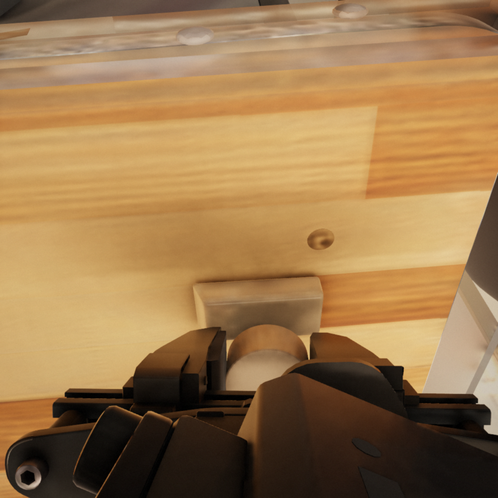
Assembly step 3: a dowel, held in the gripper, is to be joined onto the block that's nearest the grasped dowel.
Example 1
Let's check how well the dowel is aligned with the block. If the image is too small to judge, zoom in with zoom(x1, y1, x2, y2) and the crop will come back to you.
zoom(170, 220, 420, 470)
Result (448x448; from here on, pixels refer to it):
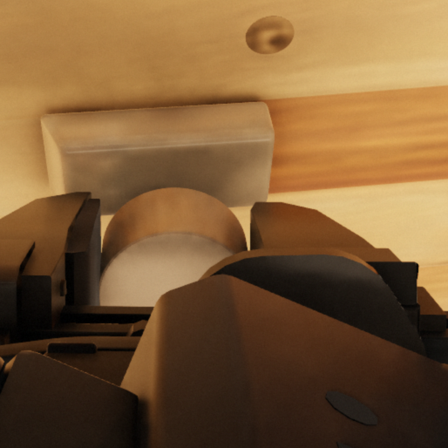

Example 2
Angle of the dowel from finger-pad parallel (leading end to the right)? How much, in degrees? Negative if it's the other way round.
-1

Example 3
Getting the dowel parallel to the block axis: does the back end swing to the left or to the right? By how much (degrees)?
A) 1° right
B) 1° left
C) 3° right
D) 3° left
C

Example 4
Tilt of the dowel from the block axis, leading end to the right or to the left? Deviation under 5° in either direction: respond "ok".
ok

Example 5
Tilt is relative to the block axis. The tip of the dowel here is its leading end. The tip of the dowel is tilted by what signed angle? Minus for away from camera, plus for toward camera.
-18°

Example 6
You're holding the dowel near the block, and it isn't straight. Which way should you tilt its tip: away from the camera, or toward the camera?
toward

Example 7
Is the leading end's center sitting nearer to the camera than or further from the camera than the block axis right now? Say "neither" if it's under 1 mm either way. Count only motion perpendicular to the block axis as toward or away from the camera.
Further

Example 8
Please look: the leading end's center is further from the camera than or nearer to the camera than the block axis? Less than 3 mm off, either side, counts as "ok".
Further

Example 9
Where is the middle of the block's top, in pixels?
(168, 181)

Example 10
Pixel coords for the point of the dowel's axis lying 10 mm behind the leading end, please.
(175, 281)

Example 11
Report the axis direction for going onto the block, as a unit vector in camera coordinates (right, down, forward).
[-0.07, -0.64, 0.77]

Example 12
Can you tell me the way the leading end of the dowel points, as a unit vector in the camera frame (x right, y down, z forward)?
[0.02, -0.38, 0.92]

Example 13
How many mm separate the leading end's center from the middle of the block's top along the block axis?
10.2 mm

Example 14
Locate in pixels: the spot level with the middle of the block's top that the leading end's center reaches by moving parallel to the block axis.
(169, 205)

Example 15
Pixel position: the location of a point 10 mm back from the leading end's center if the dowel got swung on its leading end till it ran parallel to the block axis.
(179, 293)

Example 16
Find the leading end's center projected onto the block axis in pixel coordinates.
(173, 223)

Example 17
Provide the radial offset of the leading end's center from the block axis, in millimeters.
7.3 mm

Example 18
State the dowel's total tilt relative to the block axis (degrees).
18°
